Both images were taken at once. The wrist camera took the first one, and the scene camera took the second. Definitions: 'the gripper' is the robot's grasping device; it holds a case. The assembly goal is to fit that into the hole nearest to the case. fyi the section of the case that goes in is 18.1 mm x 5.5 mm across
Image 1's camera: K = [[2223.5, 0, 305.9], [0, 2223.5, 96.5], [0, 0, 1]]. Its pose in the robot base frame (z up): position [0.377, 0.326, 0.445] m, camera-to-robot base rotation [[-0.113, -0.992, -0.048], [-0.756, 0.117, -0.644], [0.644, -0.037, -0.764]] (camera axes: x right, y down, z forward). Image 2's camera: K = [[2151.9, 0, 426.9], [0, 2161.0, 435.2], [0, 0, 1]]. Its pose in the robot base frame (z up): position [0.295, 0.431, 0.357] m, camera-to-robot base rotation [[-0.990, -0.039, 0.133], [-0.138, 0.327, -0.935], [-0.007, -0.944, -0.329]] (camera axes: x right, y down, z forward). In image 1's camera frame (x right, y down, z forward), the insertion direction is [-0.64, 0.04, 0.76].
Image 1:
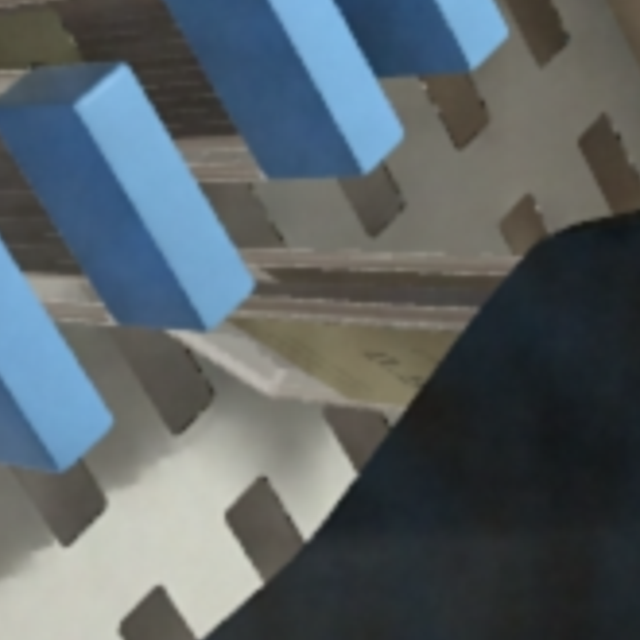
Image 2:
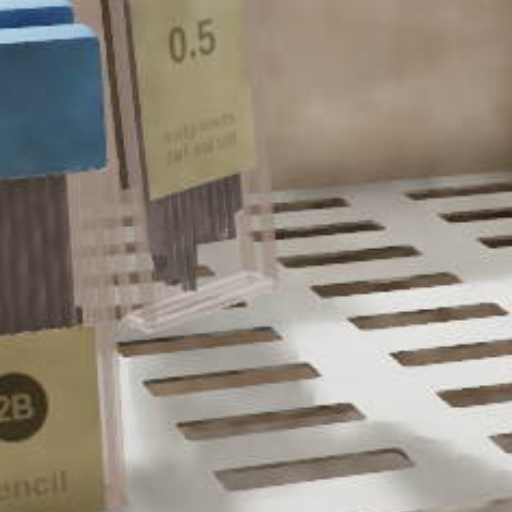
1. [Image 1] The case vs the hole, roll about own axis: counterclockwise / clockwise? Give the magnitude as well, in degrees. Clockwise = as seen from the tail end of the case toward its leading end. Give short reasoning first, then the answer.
Across its leading end, its midline runs from (193, 351) to (220, 296)
Matched to the hole, that would run from (185, 343) to (228, 304)
So it's rolled about 23° counterclockwise
Answer: 23° counterclockwise
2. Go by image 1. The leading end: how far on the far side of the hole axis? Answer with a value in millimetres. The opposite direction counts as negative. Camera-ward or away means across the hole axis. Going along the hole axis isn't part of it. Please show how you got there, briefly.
Image 1: leading end at (206, 323), hole at (147, 338)
Image 2: leading end at (201, 306), hole at (198, 341)
Let g be the gap along the axis, d the offset away from image 1's camera, and s the offset downward in image 1
s ≈ -1.6 mm
In image 1 it looks 4.9 mm out along the axis: 0.59 g + 0.81 d + 0.01 s = 4.9
In image 2 it looks 3.8 mm out along the axis: 0.96 g + 0.25 d - 0.14 s = 3.8
Solving: g = 2.6 mm, d = 4.1 mm
Answer: 4.1
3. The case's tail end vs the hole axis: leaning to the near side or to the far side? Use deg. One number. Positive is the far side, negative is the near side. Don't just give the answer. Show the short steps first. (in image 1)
If it were straight, the case would be seen about 38° from end-on
It's seen about 31° from end-on
Its tail end leans 38 - 31 = 7° to the near side, so its leading end points to the far side
Answer: -7
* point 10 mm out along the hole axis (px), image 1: (219, 344)
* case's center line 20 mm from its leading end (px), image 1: (339, 333)
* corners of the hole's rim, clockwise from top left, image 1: (73, 277), (120, 234), (218, 397), (174, 441)
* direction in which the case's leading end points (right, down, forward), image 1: [-0.56, 0.05, 0.83]
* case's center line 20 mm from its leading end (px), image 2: (184, 126)
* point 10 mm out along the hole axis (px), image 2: (194, 249)
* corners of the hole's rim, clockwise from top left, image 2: (110, 342), (270, 325), (286, 340), (122, 358)
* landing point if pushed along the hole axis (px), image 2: (202, 329)
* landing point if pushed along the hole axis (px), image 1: (188, 322)
